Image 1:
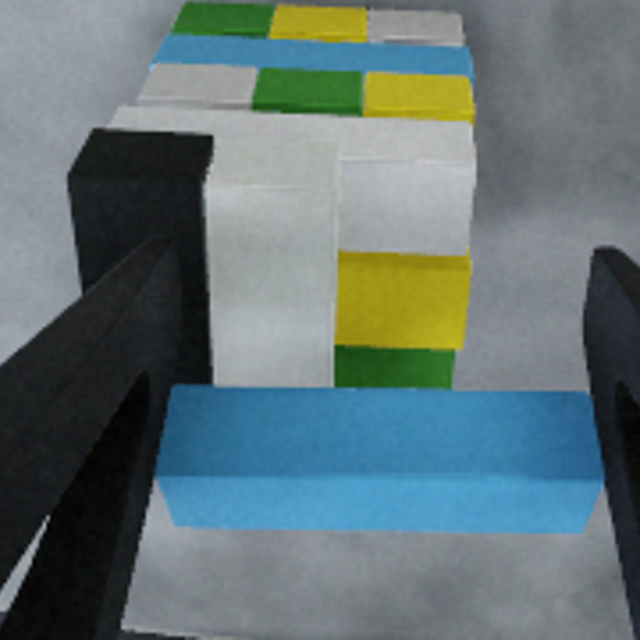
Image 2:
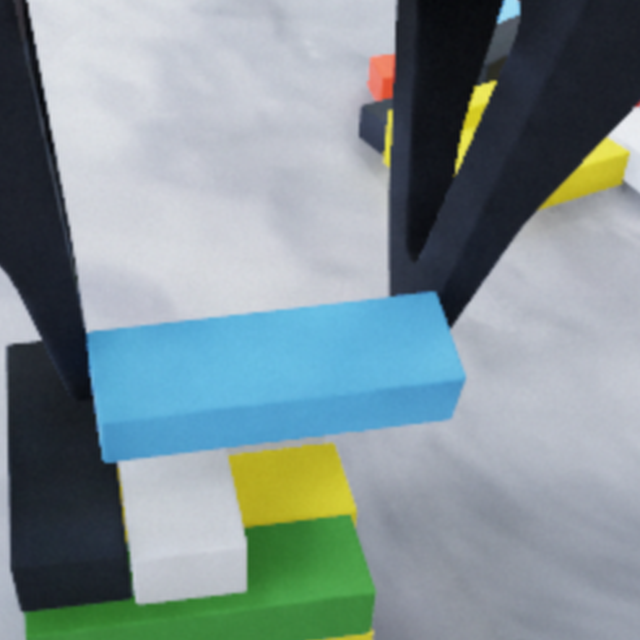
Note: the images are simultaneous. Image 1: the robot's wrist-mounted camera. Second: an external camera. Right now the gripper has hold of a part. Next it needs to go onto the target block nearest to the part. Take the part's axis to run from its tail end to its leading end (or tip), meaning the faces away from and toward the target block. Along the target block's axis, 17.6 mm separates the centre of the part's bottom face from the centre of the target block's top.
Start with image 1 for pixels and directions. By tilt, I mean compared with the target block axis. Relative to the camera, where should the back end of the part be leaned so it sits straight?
Toward the camera
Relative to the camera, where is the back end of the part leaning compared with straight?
Away from the camera
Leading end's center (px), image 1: (379, 416)
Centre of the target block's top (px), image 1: (401, 309)
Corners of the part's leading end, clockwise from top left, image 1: (170, 383), (590, 389), (569, 447), (187, 441)
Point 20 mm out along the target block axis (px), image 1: (402, 436)
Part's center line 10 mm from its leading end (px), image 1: (378, 504)
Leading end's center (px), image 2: (269, 398)
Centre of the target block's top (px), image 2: (285, 481)
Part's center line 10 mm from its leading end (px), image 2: (274, 354)
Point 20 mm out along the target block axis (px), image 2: (289, 383)
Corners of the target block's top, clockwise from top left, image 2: (215, 454), (334, 439), (360, 510), (233, 527)
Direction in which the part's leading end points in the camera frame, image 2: [-0.01, 0.50, 0.86]
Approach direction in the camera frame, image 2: [0.04, 0.69, 0.73]
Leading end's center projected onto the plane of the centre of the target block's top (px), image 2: (267, 483)
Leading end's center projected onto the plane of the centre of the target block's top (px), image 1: (381, 308)
